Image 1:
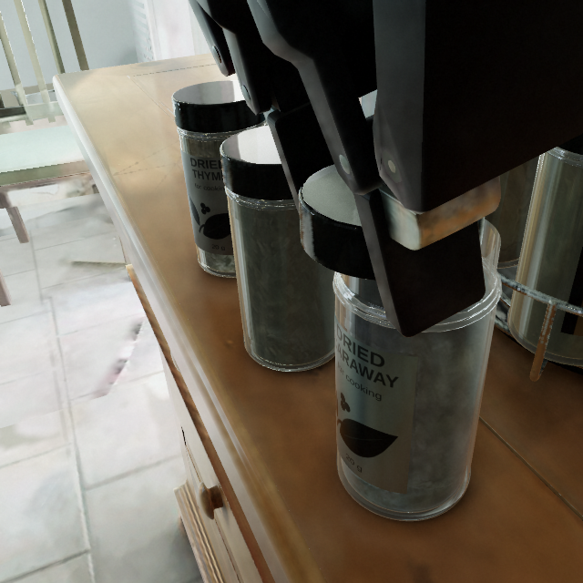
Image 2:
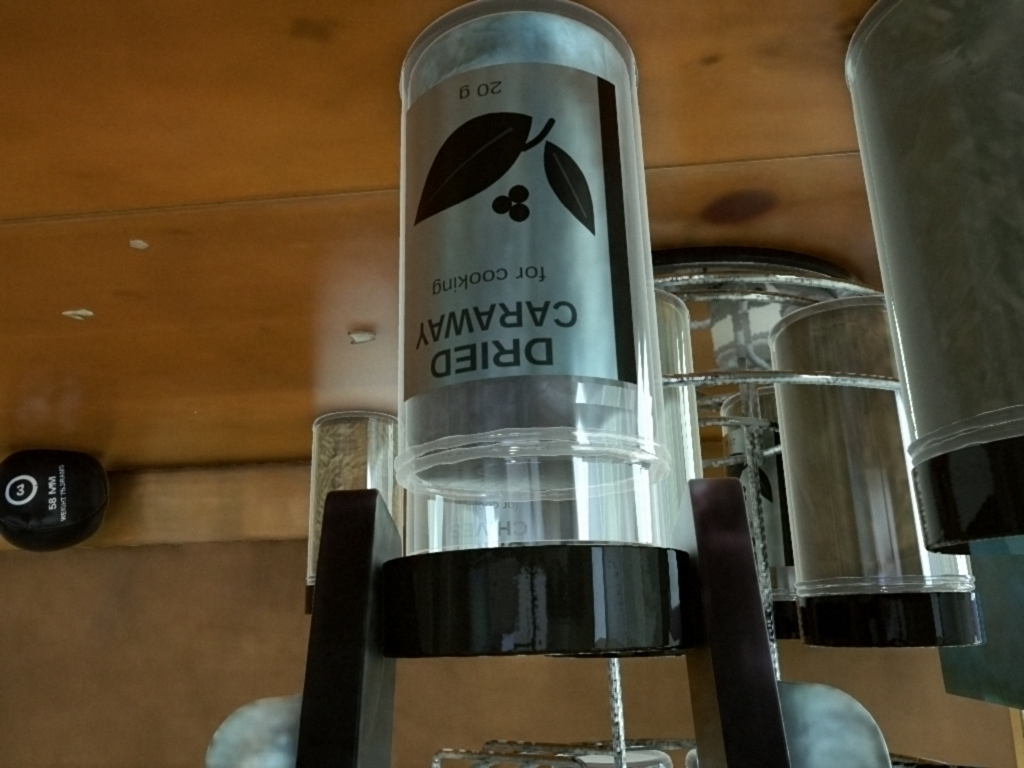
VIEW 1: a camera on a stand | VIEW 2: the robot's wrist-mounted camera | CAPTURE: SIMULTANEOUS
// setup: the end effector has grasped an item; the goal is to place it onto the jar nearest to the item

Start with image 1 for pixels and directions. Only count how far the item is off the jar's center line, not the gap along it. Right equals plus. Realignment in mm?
7.3 mm
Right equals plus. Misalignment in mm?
-7.3 mm
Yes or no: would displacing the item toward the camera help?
No
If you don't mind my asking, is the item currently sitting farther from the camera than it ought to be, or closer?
closer
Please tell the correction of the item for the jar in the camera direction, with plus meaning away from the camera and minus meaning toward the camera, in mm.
+4.4 mm
